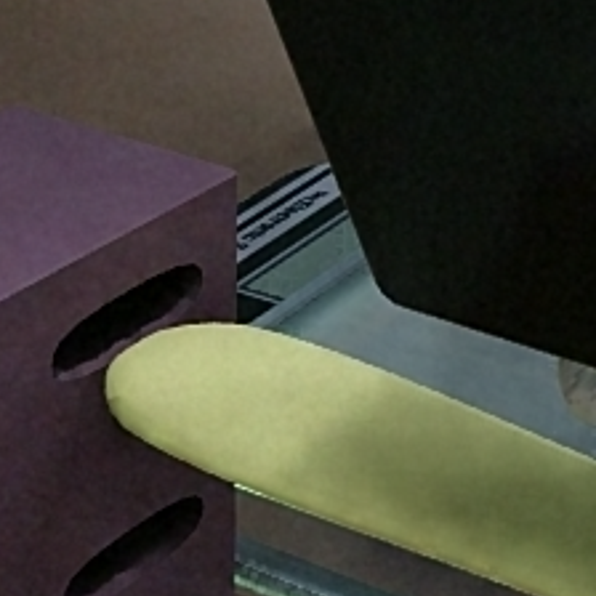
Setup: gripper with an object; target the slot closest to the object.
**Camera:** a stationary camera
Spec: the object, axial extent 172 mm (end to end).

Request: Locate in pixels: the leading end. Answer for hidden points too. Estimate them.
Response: x=129, y=353

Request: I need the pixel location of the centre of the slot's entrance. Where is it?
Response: x=129, y=321

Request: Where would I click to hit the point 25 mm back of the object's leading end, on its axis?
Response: x=329, y=434

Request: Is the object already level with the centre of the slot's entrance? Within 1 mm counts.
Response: Yes

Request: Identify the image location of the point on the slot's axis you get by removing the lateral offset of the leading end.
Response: x=130, y=321

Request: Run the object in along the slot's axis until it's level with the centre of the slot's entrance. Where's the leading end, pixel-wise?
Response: x=129, y=352

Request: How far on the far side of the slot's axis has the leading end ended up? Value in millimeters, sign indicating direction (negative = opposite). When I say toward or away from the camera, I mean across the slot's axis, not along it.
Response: 2.1

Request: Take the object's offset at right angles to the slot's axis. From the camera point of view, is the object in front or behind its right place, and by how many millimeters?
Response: Behind, 2.1 mm

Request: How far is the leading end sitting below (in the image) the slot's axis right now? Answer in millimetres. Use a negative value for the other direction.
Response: 3.1

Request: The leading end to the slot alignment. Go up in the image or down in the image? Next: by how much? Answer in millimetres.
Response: 3.1 mm up
